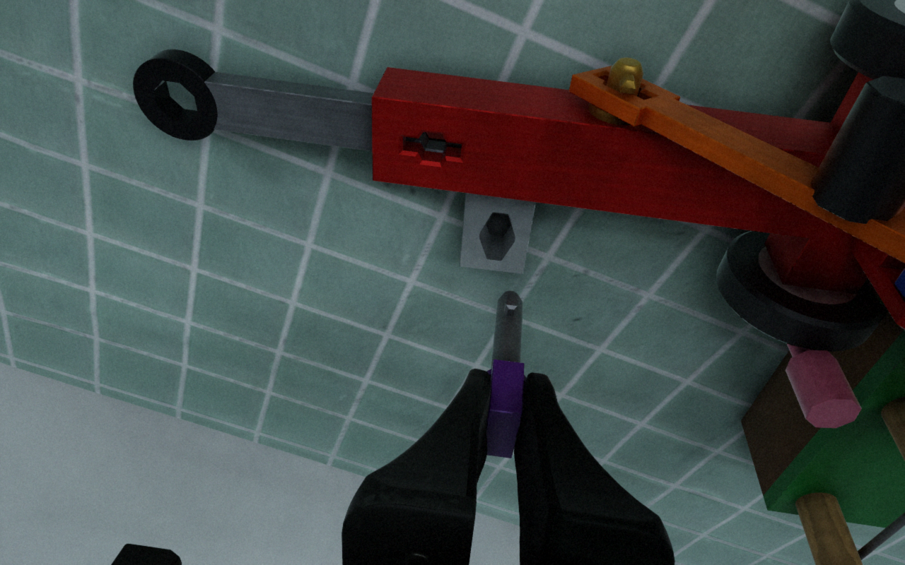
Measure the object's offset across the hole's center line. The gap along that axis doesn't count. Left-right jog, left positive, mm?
6.3 mm

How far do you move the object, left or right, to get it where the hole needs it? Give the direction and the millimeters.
6.3 mm left

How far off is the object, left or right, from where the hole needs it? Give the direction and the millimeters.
6.3 mm right

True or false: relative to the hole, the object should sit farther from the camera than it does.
False

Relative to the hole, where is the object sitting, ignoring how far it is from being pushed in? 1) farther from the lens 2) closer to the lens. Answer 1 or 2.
1

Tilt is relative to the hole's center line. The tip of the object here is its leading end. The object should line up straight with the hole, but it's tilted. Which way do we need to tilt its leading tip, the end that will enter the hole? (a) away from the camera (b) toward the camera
a

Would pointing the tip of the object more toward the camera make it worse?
Yes

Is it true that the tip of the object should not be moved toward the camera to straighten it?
Yes
